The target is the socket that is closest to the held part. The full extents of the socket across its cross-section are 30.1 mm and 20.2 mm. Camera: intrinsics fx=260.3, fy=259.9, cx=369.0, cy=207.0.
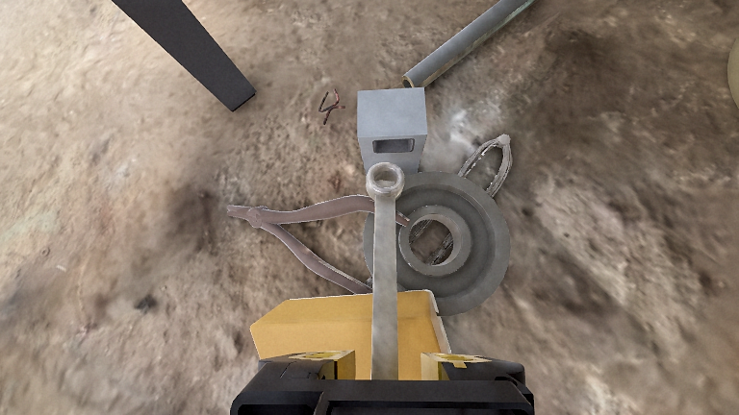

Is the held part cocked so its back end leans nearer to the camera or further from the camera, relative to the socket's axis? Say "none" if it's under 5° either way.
nearer

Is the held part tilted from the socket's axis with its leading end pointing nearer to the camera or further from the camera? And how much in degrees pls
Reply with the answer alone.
13° further

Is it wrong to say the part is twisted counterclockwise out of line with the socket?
Yes

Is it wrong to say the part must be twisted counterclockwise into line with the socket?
No

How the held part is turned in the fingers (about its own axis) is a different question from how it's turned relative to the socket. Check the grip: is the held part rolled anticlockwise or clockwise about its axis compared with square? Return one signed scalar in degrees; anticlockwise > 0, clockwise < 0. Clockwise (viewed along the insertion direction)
-6

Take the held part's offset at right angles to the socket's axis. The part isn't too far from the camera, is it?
No, it isn't.
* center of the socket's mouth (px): (393, 146)
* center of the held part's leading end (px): (384, 167)
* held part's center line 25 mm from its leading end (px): (385, 195)
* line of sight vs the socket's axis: 62°
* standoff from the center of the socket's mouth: 20.3 mm
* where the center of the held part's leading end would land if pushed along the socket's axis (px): (383, 143)
